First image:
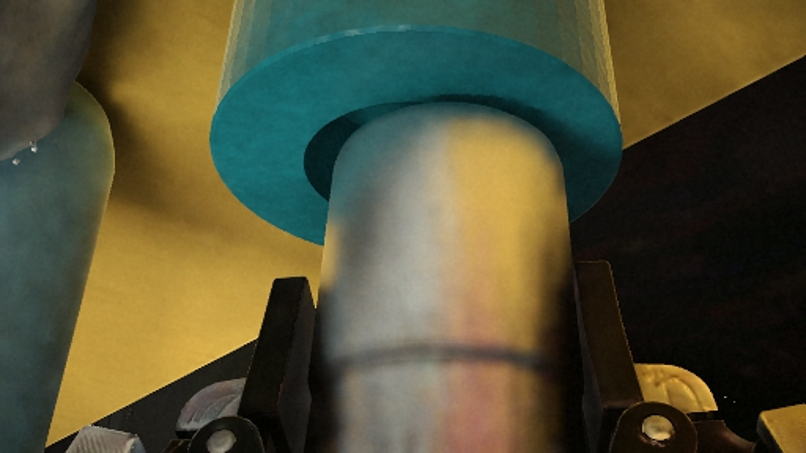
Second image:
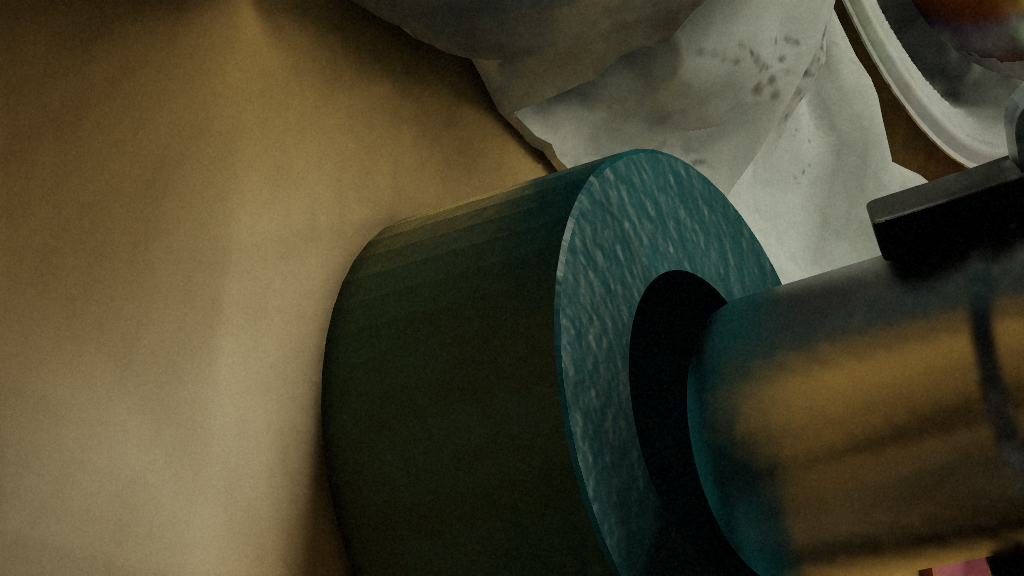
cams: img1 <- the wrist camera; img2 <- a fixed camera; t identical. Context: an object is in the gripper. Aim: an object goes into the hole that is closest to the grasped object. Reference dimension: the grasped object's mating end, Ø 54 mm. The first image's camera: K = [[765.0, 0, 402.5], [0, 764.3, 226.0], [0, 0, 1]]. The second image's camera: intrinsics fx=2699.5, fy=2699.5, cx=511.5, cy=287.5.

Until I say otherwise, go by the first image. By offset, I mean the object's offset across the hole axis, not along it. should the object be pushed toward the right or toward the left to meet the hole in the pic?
toward the left

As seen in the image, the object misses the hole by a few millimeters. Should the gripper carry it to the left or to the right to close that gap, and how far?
To the left, 7.9 mm

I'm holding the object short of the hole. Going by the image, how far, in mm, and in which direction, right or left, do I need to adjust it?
7.9 mm, left

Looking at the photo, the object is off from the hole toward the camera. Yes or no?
Yes

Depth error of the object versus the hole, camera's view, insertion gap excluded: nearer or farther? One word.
nearer
